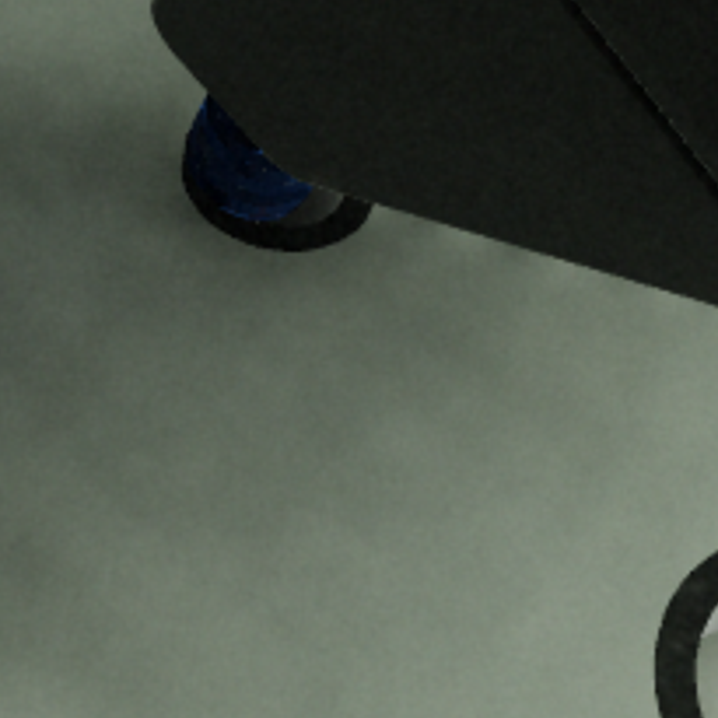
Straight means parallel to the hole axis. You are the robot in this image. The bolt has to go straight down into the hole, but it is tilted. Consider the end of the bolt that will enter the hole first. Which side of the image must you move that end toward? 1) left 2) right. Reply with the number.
2
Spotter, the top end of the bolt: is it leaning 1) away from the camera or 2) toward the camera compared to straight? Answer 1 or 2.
2
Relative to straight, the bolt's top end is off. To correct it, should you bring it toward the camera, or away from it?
away
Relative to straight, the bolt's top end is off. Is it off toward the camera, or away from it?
toward
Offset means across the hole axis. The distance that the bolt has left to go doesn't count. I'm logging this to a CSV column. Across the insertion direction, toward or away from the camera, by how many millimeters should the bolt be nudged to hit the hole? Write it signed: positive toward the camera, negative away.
-5.2
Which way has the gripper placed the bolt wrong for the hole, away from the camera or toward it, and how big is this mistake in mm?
Toward the camera, 5.2 mm.
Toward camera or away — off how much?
5.2 mm toward the camera.
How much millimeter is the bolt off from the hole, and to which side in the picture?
2.1 mm to the left
